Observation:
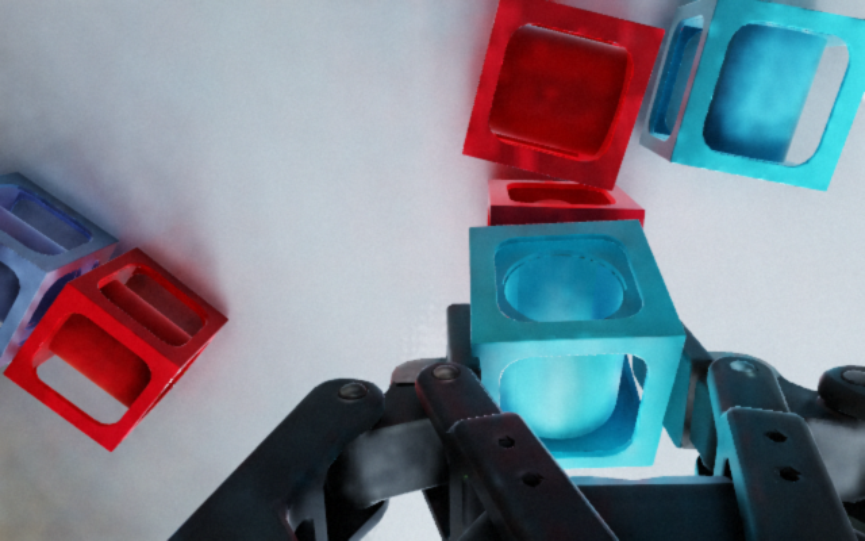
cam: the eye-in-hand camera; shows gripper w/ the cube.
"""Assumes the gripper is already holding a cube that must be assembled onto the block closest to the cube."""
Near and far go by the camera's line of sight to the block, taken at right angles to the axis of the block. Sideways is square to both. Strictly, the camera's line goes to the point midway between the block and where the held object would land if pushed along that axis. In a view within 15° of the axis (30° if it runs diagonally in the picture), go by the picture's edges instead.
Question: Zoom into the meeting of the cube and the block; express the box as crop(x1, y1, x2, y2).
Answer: crop(320, 150, 700, 530)
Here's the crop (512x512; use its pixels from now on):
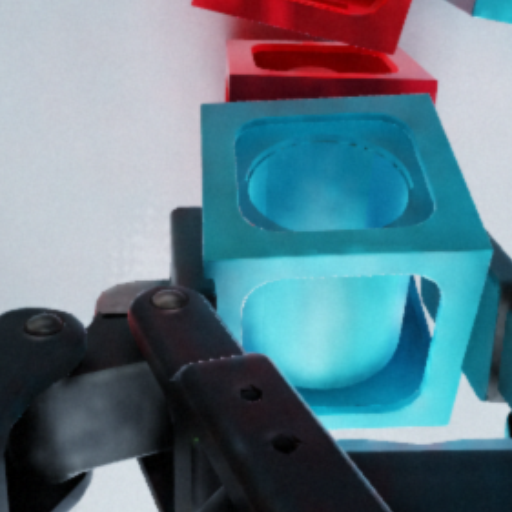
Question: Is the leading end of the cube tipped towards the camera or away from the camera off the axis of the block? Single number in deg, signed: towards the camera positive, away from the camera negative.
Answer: 19
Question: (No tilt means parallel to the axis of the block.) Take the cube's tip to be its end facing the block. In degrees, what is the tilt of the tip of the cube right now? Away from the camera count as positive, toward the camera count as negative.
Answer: -19°
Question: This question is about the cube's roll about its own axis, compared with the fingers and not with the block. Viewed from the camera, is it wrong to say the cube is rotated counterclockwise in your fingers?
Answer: No
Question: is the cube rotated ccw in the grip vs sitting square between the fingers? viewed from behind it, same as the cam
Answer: yes
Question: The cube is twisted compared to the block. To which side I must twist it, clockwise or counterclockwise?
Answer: Clockwise
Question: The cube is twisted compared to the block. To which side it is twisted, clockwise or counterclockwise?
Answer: Counterclockwise
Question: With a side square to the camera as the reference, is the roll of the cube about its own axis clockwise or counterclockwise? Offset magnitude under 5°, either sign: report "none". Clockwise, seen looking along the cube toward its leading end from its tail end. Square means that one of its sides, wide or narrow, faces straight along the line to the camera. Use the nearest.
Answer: Clockwise
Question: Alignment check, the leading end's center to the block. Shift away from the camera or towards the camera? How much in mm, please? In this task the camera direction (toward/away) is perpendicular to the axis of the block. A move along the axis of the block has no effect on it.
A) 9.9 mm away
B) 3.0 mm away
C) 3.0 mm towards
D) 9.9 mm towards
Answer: B
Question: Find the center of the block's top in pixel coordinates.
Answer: (327, 175)
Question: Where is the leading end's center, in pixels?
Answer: (307, 186)
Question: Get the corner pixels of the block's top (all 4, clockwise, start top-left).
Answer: (227, 74), (440, 77), (420, 271), (223, 266)
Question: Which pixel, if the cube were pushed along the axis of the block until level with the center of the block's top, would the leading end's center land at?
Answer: (302, 170)
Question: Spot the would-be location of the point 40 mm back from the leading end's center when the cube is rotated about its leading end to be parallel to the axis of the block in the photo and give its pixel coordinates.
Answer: (331, 265)
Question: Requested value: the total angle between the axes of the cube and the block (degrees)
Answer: 20°
